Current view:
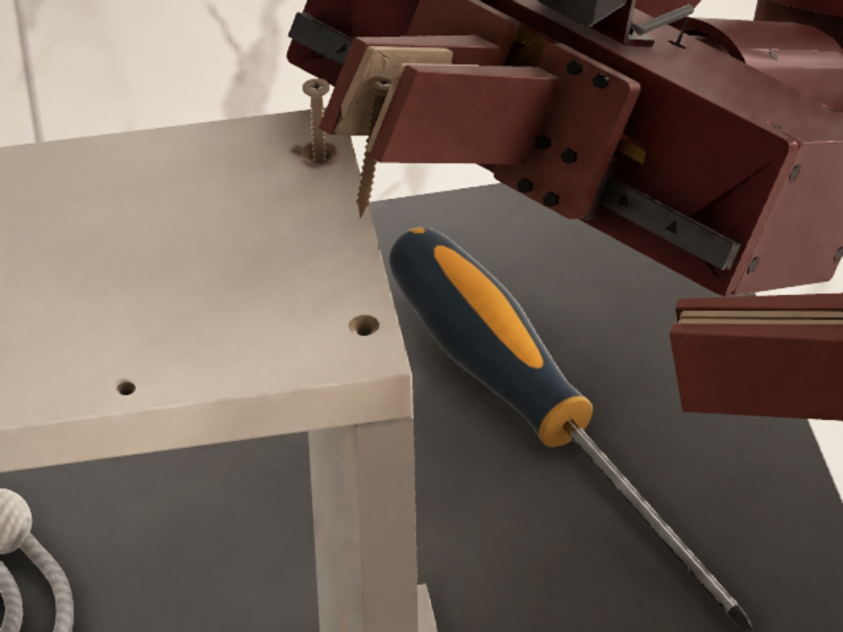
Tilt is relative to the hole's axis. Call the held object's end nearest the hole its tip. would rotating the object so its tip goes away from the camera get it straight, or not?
yes
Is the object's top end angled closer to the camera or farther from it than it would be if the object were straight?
It's angled farther from the camera.
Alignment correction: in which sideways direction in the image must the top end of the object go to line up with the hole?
Left
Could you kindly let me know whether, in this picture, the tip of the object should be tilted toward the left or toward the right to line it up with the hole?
The tip should be tilted toward the right.
